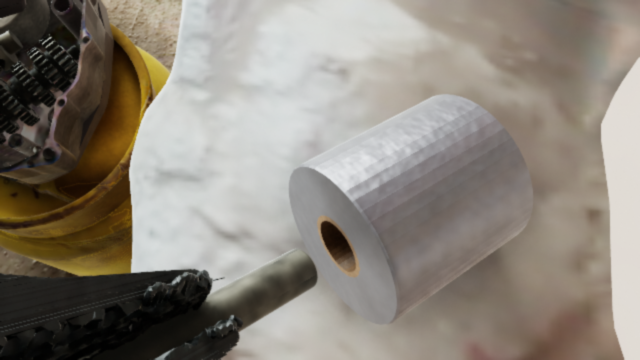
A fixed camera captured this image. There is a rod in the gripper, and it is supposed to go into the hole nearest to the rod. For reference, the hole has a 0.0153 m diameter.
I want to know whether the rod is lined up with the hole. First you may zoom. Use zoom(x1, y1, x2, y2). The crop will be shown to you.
zoom(140, 90, 410, 360)
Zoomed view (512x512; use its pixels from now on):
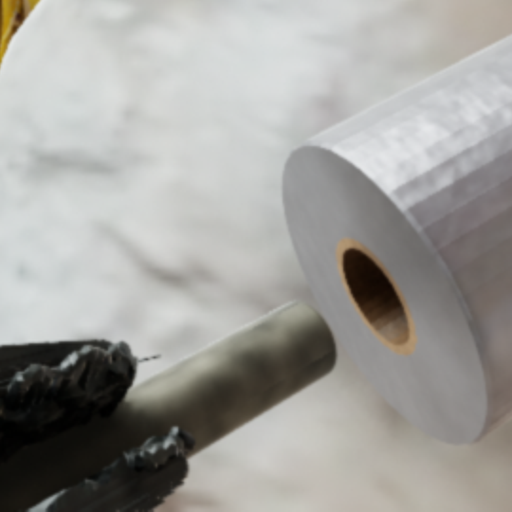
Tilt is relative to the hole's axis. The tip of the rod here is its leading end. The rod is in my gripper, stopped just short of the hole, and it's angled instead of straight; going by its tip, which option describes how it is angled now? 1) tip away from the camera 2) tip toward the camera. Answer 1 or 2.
1
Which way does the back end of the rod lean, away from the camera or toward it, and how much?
Toward the camera, 14 degrees.
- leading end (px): (312, 336)
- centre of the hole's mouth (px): (374, 297)
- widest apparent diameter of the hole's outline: 111 px
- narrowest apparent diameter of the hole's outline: 40 px
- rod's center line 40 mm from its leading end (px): (43, 488)
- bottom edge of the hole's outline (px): (403, 345)
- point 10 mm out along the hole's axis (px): (315, 332)
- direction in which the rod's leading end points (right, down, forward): [0.73, -0.33, 0.60]
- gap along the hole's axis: 10.8 mm
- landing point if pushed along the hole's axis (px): (376, 297)
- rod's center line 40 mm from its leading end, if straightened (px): (36, 502)
